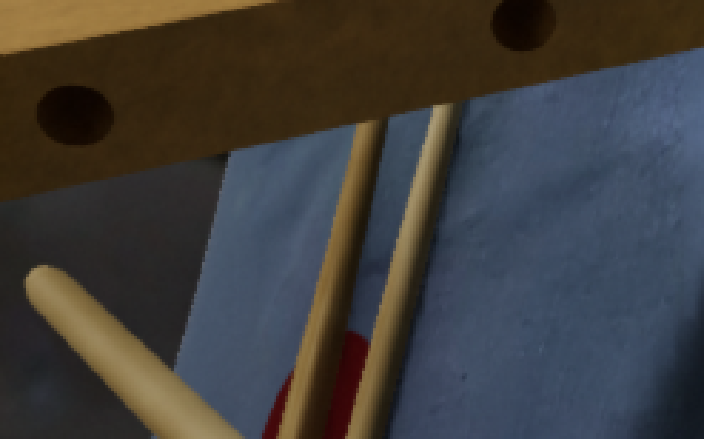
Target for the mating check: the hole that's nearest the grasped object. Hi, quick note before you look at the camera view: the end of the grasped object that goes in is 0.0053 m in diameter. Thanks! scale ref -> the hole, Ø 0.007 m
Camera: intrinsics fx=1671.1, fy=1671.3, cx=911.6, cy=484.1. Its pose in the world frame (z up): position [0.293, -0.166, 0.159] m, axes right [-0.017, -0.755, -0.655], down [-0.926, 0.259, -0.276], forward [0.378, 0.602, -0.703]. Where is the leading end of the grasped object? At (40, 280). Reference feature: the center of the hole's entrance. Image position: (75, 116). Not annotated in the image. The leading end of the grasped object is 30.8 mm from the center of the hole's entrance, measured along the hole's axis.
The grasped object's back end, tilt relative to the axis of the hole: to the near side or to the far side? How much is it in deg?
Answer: far side, 1°
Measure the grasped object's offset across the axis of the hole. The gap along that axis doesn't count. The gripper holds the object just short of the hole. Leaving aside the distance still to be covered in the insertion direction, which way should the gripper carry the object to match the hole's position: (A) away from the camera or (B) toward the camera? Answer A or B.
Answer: A
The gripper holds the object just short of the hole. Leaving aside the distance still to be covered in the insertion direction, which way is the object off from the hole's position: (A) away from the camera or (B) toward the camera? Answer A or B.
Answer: B
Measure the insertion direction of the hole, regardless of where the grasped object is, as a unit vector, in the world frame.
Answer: [0.86, 0.51, 0.00]
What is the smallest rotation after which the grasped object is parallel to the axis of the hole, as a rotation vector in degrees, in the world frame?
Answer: [-11, 19, -12]
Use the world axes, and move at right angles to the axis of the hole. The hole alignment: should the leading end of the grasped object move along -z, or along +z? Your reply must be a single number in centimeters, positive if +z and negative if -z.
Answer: -0.5
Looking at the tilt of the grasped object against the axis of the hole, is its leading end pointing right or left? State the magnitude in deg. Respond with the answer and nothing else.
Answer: left, 24°
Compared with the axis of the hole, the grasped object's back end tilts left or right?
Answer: right
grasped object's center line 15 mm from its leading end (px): (135, 373)
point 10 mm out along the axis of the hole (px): (84, 170)
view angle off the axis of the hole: 31°
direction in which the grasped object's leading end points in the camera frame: [-0.73, -0.57, 0.38]
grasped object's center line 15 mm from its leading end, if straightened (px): (53, 388)
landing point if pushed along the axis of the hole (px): (19, 96)
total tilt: 24°
